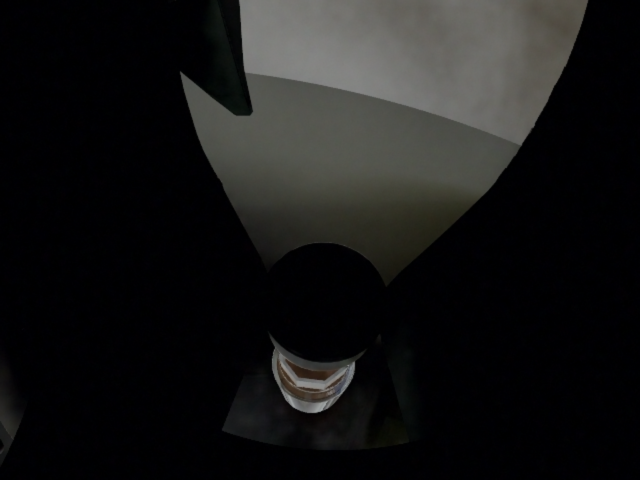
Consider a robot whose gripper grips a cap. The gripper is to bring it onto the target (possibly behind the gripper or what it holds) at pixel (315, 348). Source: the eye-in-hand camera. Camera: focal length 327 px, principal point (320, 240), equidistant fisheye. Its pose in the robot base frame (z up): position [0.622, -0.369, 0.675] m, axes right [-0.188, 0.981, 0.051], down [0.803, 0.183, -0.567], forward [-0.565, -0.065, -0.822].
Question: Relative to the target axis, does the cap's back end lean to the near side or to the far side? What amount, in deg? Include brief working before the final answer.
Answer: If it were straight, the cap would be seen about 21° from end-on
It's seen about 17° from end-on
Its back end leans 21 - 17 = 4° to the near side, so its lower end points to the far side
Answer: 4 deg to the near side
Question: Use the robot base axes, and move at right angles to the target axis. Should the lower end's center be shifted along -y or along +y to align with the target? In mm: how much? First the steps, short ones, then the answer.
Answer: Move right ≈ -0.5 mm, along [-0.05, 1.00, 0.00]
Move to the far side ≈ -2.1 mm, along [-1.00, -0.05, 0.00]
y: -0.5 × 1.0 + -2.1 × -0.05 = -0.4 mm
Answer: 0.4 mm -y
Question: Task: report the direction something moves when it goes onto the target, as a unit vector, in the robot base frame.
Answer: [0.00, 0.00, -1.00]
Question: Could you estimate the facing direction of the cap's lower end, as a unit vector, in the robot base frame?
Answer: [-0.08, -0.01, -1.00]
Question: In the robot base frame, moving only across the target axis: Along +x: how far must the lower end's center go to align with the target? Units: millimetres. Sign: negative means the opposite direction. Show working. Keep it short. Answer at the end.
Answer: Move right ≈ -0.5 mm, along [-0.05, 1.00, 0.00]
Move to the far side ≈ -2.1 mm, along [-1.00, -0.05, 0.00]
x: -0.5 × -0.05 + -2.1 × -1.0 = 2.1 mm
Answer: 2.1
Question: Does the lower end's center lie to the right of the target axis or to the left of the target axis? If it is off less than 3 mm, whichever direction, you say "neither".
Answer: neither
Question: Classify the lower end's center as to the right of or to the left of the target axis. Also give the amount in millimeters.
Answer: 0.5 mm right
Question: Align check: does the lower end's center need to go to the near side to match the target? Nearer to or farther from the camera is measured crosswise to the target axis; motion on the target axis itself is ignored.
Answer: yes
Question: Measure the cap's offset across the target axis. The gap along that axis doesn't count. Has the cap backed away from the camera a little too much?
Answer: Yes
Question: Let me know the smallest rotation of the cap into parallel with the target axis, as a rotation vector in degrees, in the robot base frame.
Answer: [1, -5, 0]
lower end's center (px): (321, 316)
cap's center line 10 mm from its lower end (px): (323, 307)
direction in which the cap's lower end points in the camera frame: [-0.05, 0.50, 0.86]
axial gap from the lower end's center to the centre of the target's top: 33.0 mm
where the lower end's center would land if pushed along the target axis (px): (317, 344)
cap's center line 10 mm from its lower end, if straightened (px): (323, 304)
